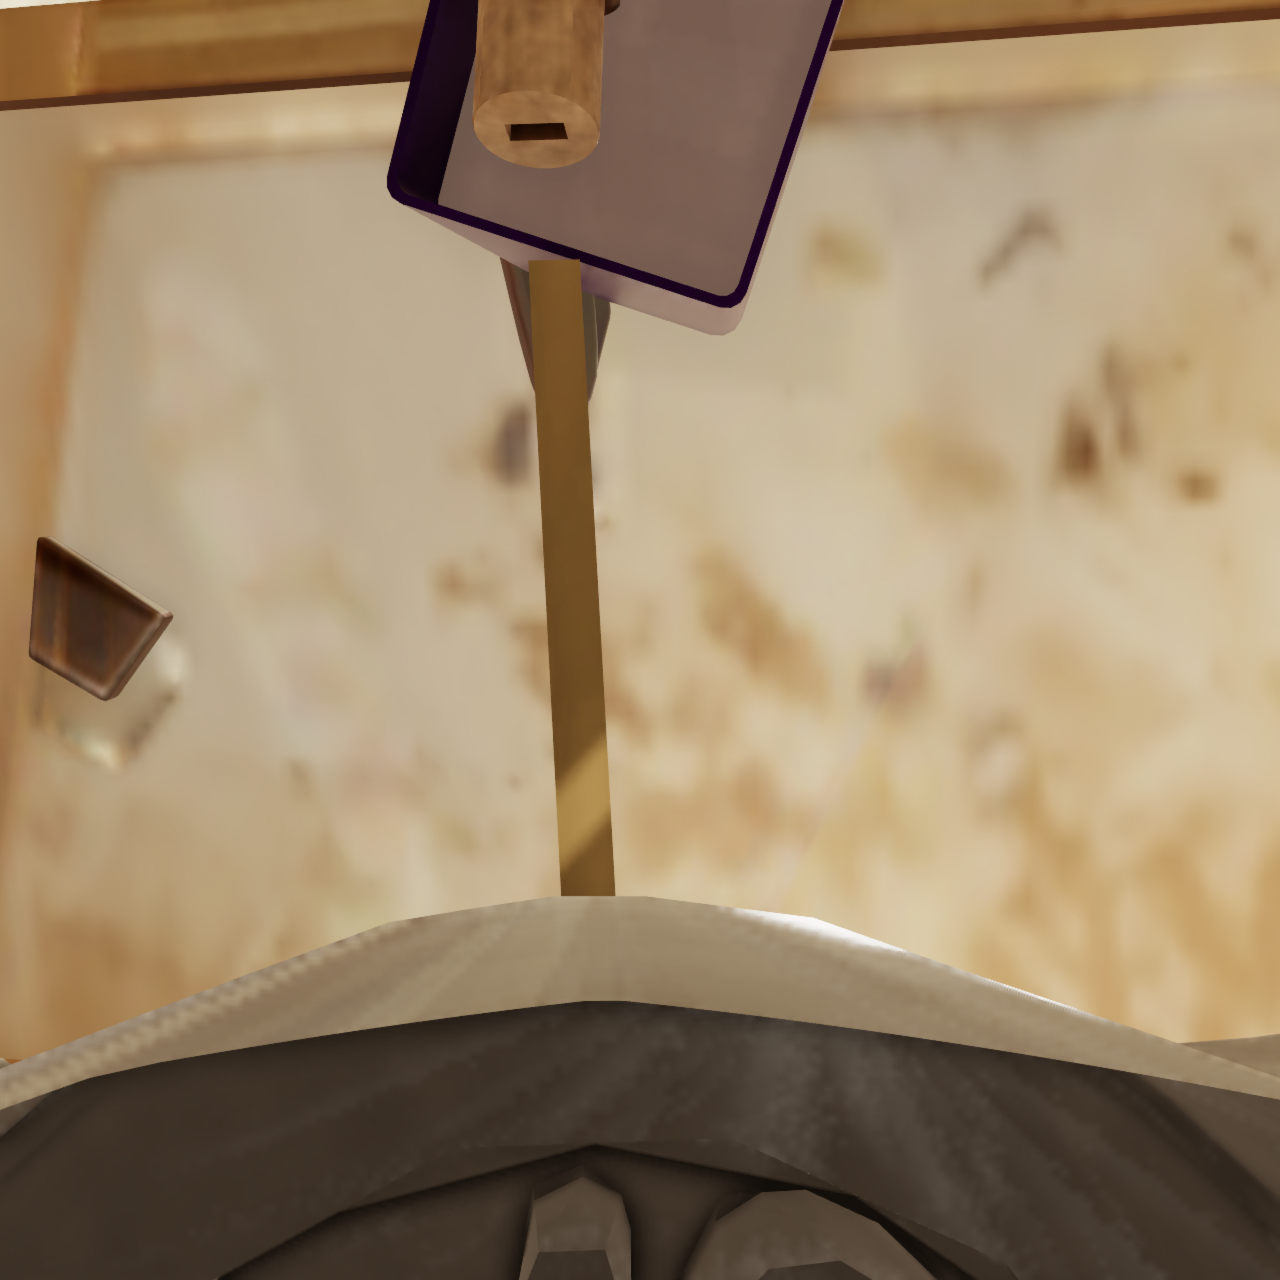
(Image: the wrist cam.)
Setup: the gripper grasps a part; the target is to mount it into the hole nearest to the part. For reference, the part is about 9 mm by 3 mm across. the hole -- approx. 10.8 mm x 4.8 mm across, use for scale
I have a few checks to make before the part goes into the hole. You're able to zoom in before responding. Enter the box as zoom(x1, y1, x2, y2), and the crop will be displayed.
zoom(380, 60, 780, 460)
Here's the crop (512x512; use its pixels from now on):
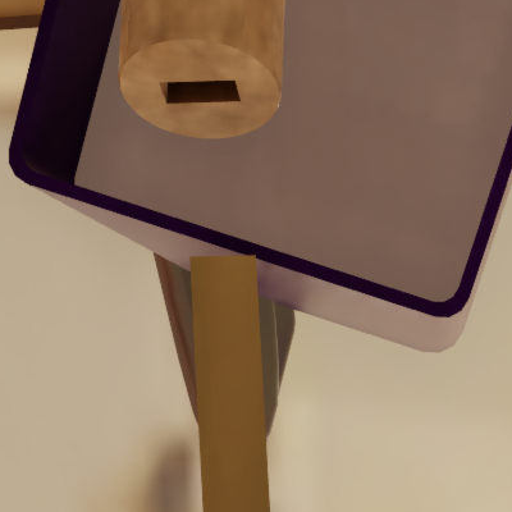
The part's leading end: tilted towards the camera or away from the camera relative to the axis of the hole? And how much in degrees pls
towards, 1 degree
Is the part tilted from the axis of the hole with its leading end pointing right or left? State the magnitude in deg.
left, 5 degrees
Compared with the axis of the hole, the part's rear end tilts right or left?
right
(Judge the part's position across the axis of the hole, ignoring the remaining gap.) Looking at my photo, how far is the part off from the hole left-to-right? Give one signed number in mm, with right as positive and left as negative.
+4 mm
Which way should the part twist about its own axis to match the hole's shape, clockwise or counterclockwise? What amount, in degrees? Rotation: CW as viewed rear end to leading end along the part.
counterclockwise, 10 degrees
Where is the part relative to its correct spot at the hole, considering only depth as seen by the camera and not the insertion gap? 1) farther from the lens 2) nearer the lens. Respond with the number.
2
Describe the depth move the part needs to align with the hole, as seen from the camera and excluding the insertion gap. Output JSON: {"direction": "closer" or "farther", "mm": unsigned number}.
{"direction": "farther", "mm": 2}
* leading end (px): (223, 261)
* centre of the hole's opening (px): (200, 92)
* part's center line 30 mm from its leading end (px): (234, 473)
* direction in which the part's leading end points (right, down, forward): [-0.06, -0.99, 0.08]
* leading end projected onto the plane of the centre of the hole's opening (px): (230, 84)
